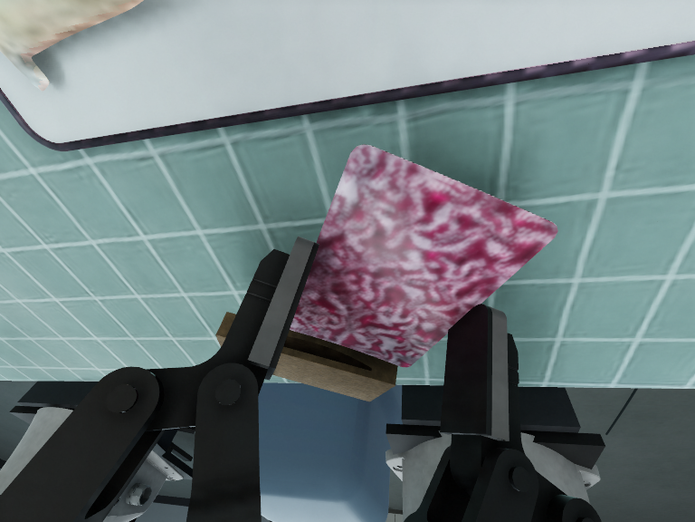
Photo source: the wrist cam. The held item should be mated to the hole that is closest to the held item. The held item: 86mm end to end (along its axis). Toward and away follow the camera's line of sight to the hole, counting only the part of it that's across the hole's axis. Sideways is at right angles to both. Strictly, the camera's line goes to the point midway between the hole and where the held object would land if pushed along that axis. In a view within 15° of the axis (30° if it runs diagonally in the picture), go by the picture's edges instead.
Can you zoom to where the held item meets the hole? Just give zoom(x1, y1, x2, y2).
zoom(120, 130, 470, 480)
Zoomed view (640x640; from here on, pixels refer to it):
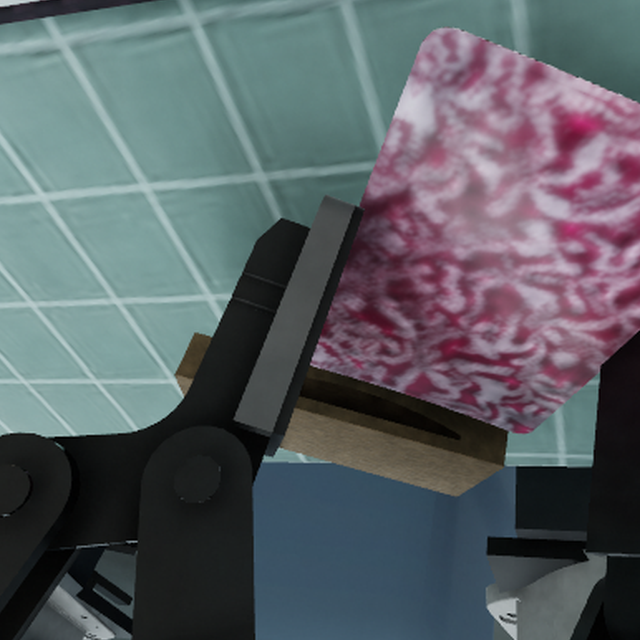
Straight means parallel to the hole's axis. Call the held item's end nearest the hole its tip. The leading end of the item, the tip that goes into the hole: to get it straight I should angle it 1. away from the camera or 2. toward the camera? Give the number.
1
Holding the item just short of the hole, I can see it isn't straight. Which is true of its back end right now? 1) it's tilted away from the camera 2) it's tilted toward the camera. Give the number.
1
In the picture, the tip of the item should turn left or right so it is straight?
right
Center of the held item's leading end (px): (415, 398)
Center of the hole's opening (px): (347, 397)
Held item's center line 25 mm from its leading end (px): (456, 342)
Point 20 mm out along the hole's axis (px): (355, 371)
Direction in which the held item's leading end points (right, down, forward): [-0.33, 0.64, 0.69]
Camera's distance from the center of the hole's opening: 15.4 cm
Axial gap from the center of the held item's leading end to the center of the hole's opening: 14.9 mm
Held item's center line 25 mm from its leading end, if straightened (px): (440, 360)
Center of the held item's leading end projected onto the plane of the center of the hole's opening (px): (404, 416)
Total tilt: 13°
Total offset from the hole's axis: 15.2 mm
